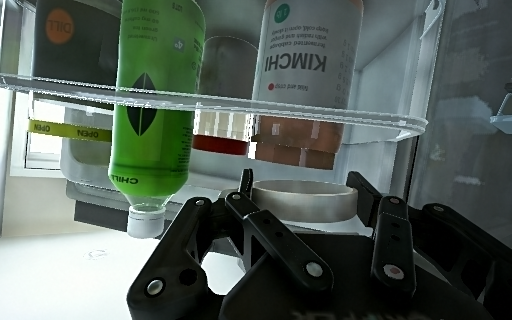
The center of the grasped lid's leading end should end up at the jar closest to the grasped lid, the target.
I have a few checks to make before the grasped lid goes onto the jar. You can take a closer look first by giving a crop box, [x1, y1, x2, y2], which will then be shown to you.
[190, 10, 410, 230]
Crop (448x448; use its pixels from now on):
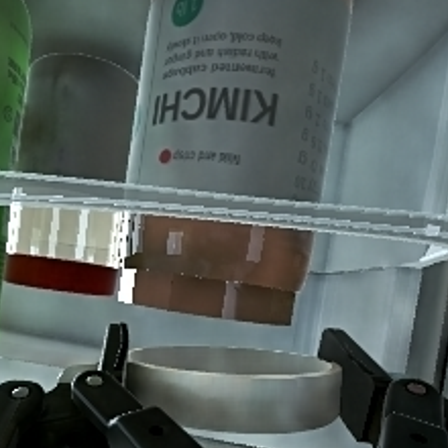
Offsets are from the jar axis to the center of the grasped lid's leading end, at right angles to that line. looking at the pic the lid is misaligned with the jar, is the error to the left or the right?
to the right
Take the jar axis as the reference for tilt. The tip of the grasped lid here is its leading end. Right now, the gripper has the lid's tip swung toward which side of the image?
Left
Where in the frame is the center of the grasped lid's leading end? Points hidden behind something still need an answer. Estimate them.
(225, 357)
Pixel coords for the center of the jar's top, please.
(202, 311)
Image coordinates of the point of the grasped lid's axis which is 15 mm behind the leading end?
(223, 400)
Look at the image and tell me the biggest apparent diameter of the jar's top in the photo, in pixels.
171 px
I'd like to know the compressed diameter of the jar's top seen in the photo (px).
8 px
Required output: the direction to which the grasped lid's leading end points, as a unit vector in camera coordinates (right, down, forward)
[0.03, -1.00, -0.02]
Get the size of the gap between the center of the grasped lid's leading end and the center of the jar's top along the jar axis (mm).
13.9 mm
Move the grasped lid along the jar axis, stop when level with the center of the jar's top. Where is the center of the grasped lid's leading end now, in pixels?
(231, 318)
